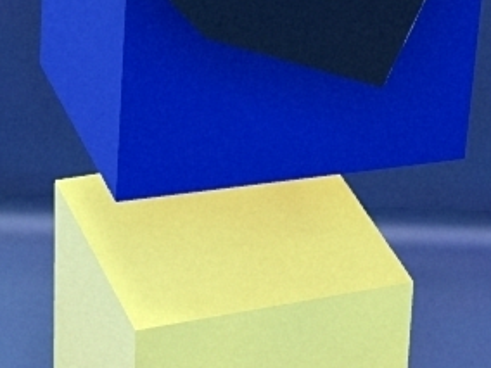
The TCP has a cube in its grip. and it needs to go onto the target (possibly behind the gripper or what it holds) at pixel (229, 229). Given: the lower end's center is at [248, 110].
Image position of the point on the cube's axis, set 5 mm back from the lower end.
[251, 66]

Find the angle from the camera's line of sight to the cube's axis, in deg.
60°

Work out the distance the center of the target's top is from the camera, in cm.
31.2 cm

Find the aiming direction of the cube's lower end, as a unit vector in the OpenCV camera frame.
[-0.07, 0.89, 0.44]

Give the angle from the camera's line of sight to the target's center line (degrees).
57°

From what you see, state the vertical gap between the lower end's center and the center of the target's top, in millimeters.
10 mm

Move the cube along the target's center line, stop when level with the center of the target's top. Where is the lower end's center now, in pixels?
[245, 199]

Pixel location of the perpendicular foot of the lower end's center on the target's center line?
[232, 139]

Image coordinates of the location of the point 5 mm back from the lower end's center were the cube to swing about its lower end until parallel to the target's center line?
[250, 66]

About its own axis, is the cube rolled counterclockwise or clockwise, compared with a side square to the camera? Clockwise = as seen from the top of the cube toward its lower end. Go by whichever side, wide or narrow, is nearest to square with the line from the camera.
counterclockwise

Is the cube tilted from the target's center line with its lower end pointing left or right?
left

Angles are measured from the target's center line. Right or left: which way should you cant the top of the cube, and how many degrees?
Left, 2 degrees

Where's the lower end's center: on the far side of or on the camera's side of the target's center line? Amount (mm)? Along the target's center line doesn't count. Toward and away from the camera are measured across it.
far side, 6 mm

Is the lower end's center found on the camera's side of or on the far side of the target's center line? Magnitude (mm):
far side, 6 mm

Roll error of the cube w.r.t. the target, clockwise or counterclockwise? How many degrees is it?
clockwise, 1°

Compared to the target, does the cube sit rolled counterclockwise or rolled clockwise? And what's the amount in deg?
clockwise, 1°

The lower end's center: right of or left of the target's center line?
right

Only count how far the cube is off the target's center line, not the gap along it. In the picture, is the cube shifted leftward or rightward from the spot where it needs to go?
It's shifted rightward.
